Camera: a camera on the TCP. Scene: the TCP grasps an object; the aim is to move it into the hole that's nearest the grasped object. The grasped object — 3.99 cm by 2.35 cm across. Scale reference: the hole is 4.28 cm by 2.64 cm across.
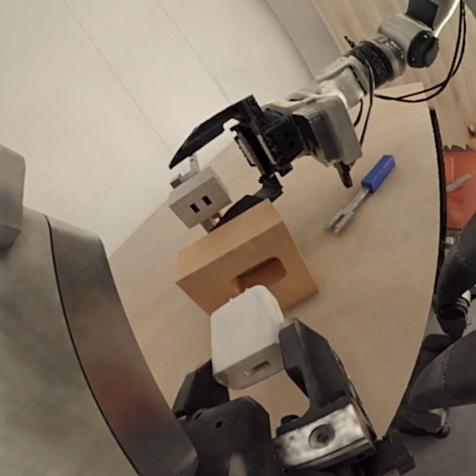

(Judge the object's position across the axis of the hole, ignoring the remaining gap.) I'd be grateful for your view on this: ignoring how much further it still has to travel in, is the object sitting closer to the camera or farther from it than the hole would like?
closer
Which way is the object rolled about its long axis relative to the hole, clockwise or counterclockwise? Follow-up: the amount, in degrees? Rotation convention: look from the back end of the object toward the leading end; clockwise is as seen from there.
counterclockwise, 5 degrees
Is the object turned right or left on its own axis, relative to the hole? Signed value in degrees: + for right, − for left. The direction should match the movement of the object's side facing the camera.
-5
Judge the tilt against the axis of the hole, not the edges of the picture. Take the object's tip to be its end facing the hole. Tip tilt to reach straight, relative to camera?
7° toward the camera.
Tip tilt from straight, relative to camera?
7° away from the camera.
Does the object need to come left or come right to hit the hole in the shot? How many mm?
Right, 15.6 mm
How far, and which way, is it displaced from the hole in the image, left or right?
15.6 mm left
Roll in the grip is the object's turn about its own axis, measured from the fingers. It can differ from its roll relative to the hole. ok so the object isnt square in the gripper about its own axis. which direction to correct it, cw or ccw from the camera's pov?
cw
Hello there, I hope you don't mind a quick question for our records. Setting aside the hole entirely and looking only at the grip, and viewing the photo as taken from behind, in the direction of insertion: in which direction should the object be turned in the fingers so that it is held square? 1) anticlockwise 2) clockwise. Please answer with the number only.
2
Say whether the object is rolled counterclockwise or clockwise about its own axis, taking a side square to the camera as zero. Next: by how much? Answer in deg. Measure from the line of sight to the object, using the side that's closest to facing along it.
counterclockwise, 27 degrees
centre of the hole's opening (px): (258,278)
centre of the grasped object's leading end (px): (240,295)
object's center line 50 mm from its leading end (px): (252,353)
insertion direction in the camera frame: [-0.14, -0.49, 0.86]
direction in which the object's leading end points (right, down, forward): [-0.11, -0.39, 0.91]
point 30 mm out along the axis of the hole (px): (268,306)
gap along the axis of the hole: 23.0 mm
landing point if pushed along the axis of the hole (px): (236,273)
